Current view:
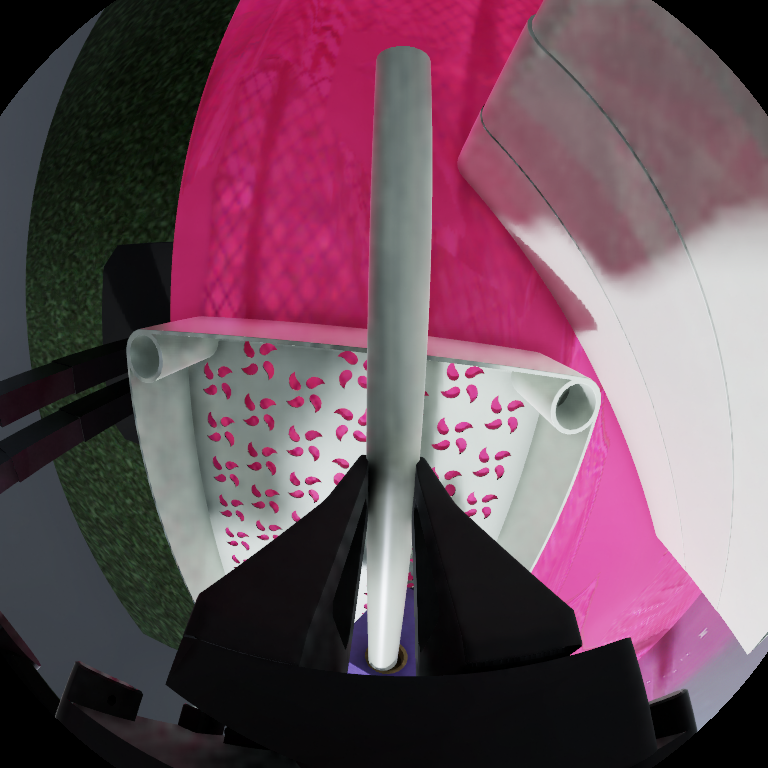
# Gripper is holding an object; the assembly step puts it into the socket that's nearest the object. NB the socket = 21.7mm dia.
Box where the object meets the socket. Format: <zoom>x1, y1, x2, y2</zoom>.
<zoom>340, 620, 440, 720</zoom>
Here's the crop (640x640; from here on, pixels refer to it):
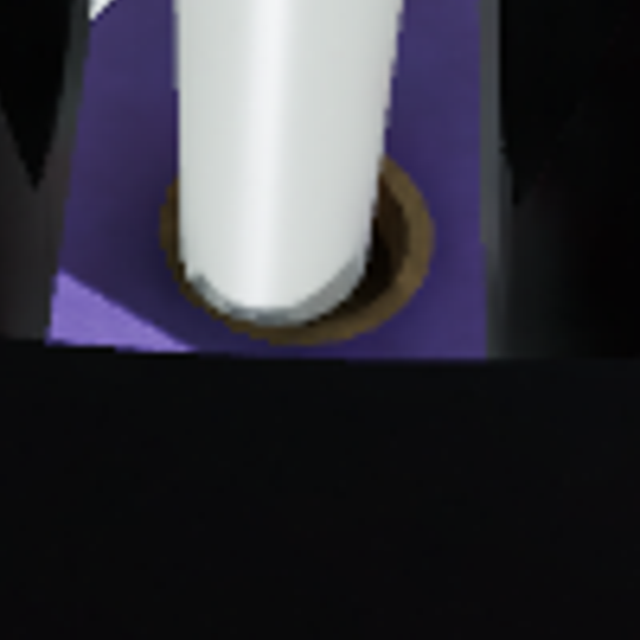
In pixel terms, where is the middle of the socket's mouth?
x=296, y=231
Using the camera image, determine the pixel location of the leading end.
x=274, y=249
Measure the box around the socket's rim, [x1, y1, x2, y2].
[183, 142, 408, 324]
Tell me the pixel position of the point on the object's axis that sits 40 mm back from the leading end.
x=285, y=63
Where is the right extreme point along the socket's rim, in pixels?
x=407, y=254
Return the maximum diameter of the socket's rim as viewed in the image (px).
226 px
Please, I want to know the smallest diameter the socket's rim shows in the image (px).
181 px
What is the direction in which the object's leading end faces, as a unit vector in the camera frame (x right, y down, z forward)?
[-0.02, 0.96, 0.28]
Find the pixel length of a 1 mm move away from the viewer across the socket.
8.4
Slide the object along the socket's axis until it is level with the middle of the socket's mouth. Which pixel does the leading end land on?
x=272, y=254
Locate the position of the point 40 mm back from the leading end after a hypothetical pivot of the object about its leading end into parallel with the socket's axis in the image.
x=323, y=67
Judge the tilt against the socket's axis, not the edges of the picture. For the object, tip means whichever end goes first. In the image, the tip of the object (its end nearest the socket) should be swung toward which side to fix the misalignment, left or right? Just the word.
left
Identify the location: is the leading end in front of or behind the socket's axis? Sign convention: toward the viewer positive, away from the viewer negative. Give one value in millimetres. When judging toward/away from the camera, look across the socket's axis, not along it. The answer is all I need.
+3
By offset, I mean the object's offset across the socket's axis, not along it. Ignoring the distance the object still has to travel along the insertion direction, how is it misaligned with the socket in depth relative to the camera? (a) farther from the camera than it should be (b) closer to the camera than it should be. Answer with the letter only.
b
